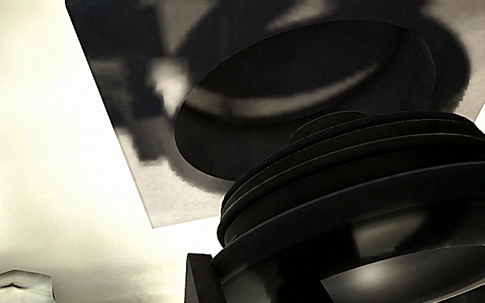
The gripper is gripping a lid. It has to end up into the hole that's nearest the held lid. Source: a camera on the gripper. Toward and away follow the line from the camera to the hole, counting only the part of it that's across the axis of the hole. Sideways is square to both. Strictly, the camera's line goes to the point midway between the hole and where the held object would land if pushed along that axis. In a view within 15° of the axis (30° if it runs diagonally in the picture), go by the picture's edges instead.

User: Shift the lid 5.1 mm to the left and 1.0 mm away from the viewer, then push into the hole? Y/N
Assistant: No. Tilt the lid's tail end 4.0 degrees toward the viewer, pivoting on its leading end. Then make that move, and guide it straight in.

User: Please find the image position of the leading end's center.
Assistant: (328, 134)

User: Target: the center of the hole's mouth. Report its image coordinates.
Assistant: (303, 115)

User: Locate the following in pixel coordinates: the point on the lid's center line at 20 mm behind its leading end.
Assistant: (349, 195)

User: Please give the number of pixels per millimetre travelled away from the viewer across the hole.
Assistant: 1.8

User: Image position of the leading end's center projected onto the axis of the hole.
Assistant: (311, 141)

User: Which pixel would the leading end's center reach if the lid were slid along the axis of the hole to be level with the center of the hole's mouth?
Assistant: (320, 108)
